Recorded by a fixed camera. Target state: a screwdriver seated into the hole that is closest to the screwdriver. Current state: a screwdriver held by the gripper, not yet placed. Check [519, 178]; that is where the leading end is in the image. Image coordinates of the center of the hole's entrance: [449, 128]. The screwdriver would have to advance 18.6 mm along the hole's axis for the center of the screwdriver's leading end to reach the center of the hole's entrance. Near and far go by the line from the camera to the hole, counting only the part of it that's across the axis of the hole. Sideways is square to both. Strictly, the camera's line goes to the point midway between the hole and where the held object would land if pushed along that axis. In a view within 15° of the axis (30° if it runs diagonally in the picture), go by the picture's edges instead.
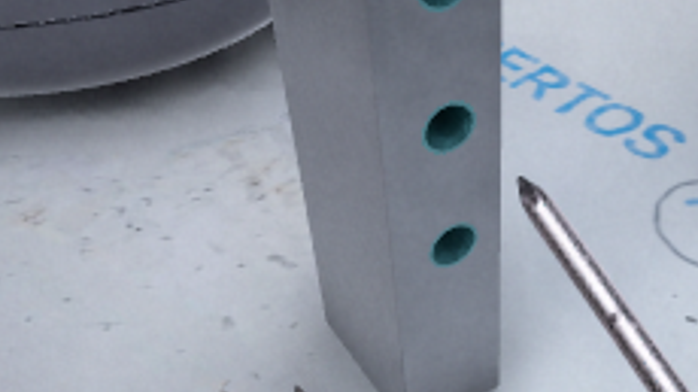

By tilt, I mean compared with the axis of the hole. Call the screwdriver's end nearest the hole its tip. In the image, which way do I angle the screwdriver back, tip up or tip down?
Tip down

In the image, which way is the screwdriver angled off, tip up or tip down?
Tip up

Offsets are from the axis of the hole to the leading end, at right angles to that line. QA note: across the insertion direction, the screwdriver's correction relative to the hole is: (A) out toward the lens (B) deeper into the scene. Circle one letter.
B

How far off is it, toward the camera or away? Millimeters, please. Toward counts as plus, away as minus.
+1 mm

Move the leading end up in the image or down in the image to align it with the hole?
down

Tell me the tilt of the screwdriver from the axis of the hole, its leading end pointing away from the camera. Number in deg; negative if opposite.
-8

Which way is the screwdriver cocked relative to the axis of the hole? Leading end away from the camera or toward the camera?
toward
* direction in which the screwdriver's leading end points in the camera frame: [-0.52, -0.73, 0.45]
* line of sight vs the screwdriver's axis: 59°
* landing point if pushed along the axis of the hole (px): [452, 116]
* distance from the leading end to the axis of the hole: 2 mm
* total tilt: 13°
